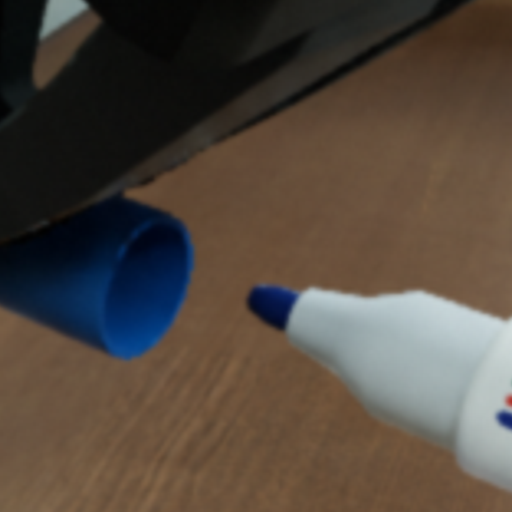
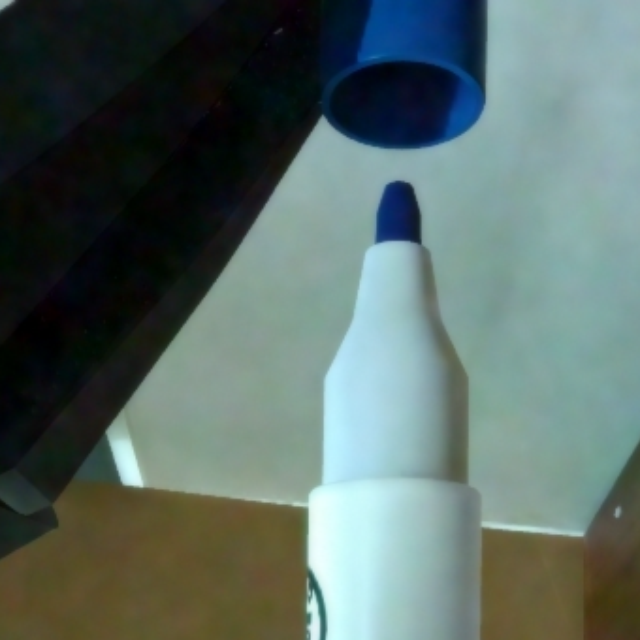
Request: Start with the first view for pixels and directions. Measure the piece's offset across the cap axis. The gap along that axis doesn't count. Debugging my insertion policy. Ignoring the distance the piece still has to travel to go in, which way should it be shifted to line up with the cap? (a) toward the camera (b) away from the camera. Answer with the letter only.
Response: a

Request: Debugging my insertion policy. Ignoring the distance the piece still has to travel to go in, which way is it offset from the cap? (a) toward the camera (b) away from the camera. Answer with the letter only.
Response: b

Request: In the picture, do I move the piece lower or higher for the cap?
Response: Move it lower in the picture.

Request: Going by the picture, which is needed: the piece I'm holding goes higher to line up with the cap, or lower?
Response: lower

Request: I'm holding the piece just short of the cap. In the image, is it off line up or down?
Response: up
